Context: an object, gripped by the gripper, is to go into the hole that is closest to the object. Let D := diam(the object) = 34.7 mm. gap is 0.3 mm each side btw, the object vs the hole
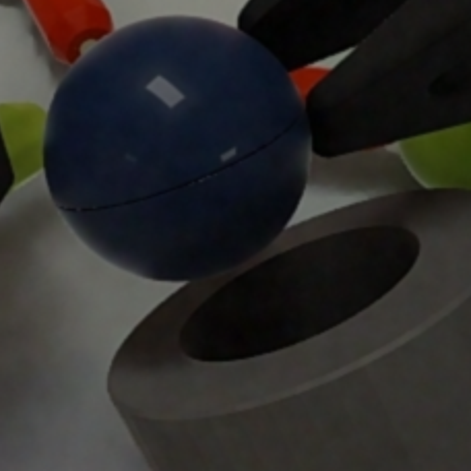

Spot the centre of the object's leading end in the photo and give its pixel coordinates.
(220, 265)

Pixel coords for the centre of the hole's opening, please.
(294, 290)

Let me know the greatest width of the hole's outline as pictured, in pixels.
263

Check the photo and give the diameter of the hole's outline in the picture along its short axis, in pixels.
90

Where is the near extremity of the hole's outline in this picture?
(320, 333)

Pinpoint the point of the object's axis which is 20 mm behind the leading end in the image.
(167, 131)

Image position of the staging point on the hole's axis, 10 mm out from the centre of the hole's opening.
(262, 227)

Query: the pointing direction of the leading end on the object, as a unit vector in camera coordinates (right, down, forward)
[0.39, 0.89, 0.23]

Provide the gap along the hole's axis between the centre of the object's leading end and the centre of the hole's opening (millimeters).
9

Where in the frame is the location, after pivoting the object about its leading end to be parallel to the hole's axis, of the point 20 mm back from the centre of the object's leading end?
(153, 135)

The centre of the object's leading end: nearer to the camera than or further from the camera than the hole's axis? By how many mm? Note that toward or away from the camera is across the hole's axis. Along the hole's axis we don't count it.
3 mm nearer

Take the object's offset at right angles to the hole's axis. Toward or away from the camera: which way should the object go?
Away from the camera

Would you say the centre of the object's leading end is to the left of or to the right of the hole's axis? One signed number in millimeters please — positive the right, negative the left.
-7

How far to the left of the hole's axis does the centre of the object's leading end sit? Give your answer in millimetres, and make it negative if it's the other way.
7

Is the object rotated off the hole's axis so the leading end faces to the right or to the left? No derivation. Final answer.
left

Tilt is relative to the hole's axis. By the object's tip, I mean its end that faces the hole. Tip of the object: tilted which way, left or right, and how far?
5° to the left

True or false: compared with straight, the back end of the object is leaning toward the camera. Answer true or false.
true

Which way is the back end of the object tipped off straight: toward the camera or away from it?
The back end is tipped toward the camera.
